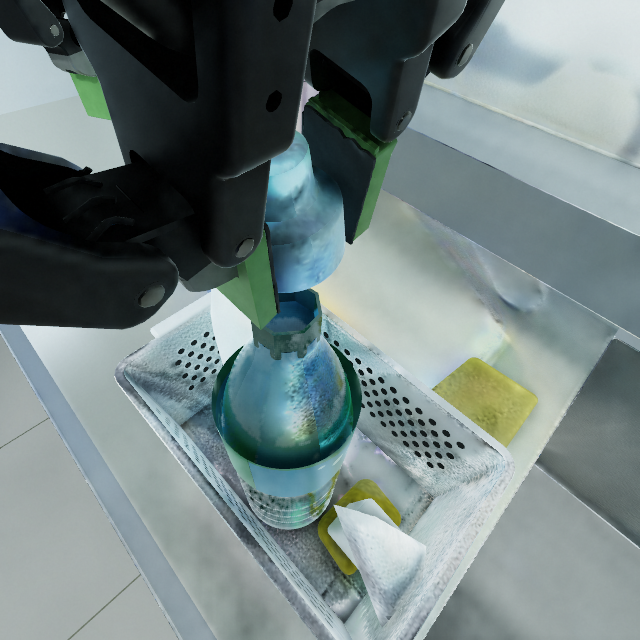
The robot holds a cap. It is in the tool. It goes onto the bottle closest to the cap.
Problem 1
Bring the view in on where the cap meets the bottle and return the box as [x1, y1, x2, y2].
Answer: [120, 70, 460, 410]
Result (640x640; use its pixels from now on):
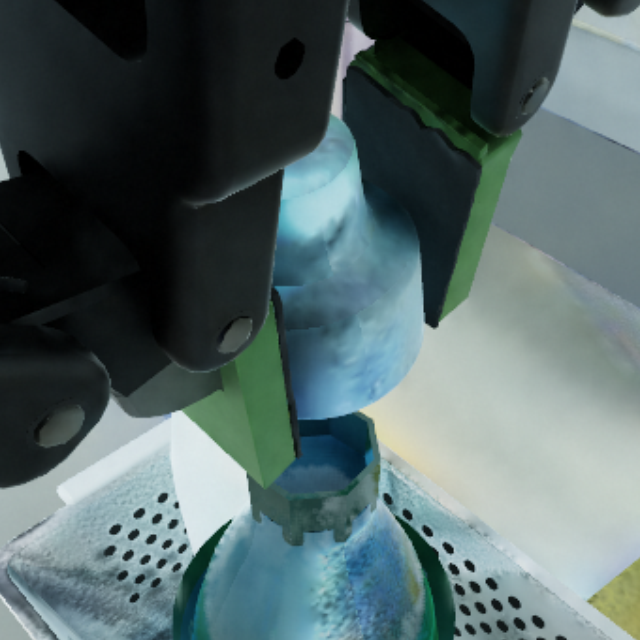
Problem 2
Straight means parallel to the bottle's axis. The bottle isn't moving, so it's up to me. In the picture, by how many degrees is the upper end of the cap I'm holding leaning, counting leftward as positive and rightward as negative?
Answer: 8.1°
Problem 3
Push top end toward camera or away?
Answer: away
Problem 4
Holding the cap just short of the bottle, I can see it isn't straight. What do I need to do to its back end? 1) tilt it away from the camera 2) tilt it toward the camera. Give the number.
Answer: 1
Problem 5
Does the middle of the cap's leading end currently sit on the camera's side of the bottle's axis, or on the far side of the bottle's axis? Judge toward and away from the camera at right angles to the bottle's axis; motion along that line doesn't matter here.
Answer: camera's side
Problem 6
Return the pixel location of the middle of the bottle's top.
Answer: (312, 444)
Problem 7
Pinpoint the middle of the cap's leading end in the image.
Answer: (320, 337)
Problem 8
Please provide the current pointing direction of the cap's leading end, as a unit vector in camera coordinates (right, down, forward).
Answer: [0.08, 0.50, 0.86]
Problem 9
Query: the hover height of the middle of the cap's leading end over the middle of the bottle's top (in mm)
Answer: 32
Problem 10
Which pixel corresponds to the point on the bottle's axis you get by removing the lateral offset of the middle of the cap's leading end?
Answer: (309, 321)
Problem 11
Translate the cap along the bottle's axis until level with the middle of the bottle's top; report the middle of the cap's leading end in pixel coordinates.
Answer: (320, 458)
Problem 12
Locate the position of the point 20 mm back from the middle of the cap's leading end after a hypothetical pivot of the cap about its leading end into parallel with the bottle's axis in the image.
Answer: (319, 231)
